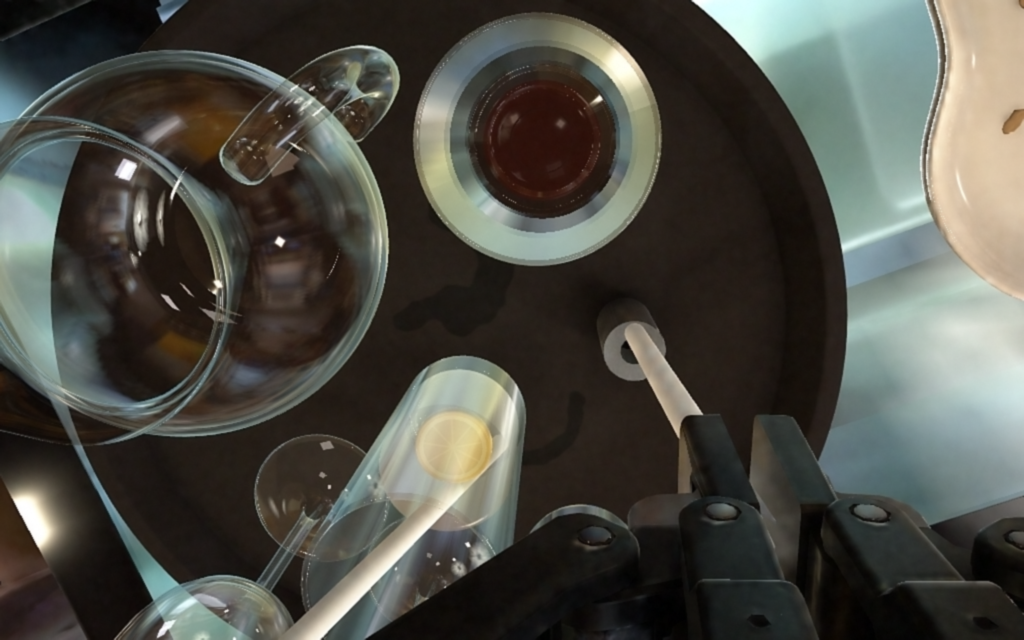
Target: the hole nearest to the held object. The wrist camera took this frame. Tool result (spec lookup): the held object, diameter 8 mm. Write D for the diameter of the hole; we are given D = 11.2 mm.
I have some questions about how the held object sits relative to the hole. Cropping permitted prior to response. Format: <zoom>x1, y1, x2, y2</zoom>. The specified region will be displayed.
<zoom>570, 280, 700, 410</zoom>
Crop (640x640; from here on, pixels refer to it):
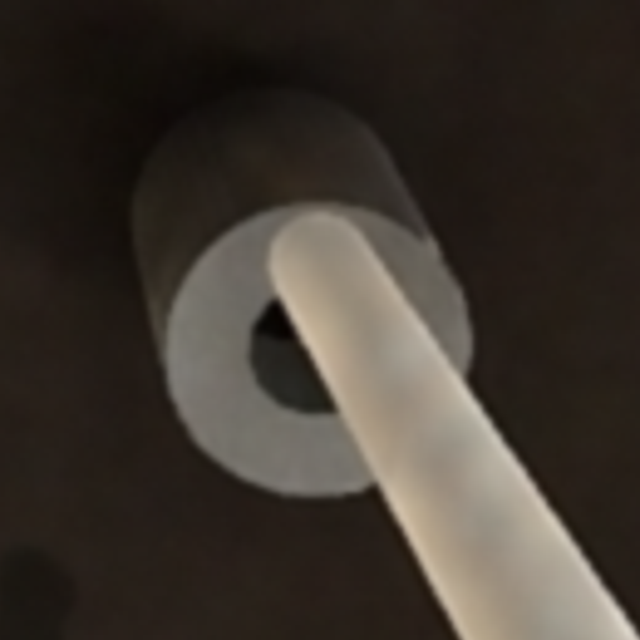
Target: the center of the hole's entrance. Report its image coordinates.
(316, 350)
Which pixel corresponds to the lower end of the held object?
(317, 261)
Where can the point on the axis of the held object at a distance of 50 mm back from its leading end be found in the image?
(392, 383)
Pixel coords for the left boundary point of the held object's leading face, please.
(267, 260)
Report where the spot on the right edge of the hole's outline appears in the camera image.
(385, 350)
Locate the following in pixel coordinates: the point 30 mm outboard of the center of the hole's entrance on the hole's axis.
(354, 449)
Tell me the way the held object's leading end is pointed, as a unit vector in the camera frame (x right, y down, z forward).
[0.04, -0.15, 0.99]
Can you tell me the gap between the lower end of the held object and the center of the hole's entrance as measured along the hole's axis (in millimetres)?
6.9 mm
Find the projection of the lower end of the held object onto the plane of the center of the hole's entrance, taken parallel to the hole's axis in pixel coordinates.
(310, 241)
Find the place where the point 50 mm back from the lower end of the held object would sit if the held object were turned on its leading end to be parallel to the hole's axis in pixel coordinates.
(386, 428)
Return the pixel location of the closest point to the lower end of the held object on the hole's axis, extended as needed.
(324, 371)
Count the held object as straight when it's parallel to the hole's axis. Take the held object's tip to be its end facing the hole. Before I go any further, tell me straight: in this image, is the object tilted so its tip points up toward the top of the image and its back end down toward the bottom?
No
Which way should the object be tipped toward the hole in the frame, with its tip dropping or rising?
rising
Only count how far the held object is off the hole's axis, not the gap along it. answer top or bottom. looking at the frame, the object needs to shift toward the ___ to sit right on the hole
bottom
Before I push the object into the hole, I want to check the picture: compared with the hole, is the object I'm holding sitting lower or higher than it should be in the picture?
higher
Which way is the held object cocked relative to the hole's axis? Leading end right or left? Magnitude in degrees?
0°
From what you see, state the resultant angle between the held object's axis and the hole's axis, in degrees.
4°
